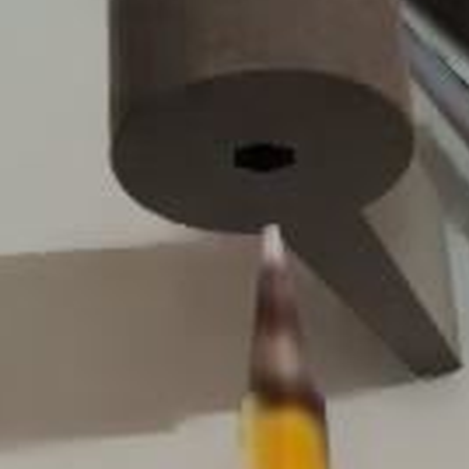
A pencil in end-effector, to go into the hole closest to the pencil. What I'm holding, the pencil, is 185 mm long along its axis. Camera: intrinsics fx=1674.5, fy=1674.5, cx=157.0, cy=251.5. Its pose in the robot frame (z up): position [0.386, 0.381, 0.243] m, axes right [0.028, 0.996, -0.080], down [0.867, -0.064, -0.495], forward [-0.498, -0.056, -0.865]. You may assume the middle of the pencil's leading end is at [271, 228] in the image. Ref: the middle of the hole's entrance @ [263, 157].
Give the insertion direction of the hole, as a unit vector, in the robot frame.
[-1.00, 0.00, 0.00]
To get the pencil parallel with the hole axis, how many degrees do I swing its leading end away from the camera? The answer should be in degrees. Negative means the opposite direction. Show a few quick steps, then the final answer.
Leading end at [271, 228]
30 mm back along its center line: [284, 458]
If it were straight, that would be at [287, 457]
The difference has a component of 0.1 px away from the camera
At about 3.46 px/mm, that's 0.1 / 3.46 = 0.0 mm
Its rear end leans asin(0.0 / 30) = 0° that way
Answer: 0
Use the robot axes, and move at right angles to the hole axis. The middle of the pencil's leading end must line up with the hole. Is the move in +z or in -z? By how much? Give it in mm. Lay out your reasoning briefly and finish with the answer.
Move right ≈ -0.4 mm, along [0.00, 1.00, 0.01]
Move away from the camera ≈ 6.0 mm, along [0.00, 0.01, -1.00]
z: -0.4 × 0.01 + 6.0 × -1.0 = -6.0 mm
Answer: -z, 6.0 mm
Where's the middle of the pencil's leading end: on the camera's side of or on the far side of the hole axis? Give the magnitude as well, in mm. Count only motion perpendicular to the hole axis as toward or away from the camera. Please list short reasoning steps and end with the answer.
Leading end at [271, 228], hole at [263, 157]
Gap along the axis ≈ 14.0 mm
Pushed straight in, it lands at [264, 131]
Its miss has a component of 25.9 px towards the camera
Scale that way ≈ 4.34 px/mm
Offset = 25.9 / 4.34 = 6.0 mm
Answer: Camera's side, 6.0 mm
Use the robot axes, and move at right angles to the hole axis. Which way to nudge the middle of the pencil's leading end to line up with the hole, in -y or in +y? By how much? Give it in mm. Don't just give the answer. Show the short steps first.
Move right ≈ -0.4 mm, along [0.00, 1.00, 0.01]
Move away from the camera ≈ 6.0 mm, along [0.00, 0.01, -1.00]
y: -0.4 × 1.0 + 6.0 × 0.01 = -0.3 mm
Answer: -y, 0.3 mm
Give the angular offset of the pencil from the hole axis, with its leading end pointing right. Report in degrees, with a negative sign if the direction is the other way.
+1
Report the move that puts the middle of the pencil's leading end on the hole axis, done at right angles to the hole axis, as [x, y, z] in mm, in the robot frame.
[0.0, -0.3, -6.0]
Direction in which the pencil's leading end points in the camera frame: [-0.02, -0.87, 0.50]
